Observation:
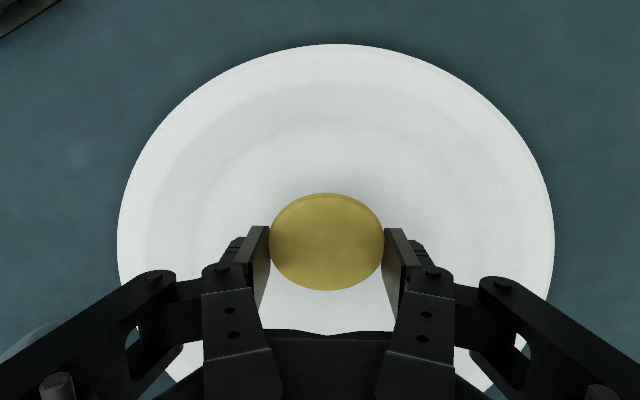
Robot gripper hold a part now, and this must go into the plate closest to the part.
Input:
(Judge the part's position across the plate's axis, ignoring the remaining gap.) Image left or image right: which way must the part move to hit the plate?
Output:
Image right

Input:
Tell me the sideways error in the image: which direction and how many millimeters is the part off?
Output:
Left, 3.1 mm

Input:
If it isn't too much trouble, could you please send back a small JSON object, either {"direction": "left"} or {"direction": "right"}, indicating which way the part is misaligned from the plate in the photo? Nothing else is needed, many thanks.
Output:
{"direction": "left"}

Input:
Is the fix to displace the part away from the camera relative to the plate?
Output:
Yes

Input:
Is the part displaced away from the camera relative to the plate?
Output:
No

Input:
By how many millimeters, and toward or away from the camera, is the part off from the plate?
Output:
22.7 mm toward the camera.

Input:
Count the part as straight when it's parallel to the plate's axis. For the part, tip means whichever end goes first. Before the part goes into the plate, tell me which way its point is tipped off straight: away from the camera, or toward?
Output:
Toward
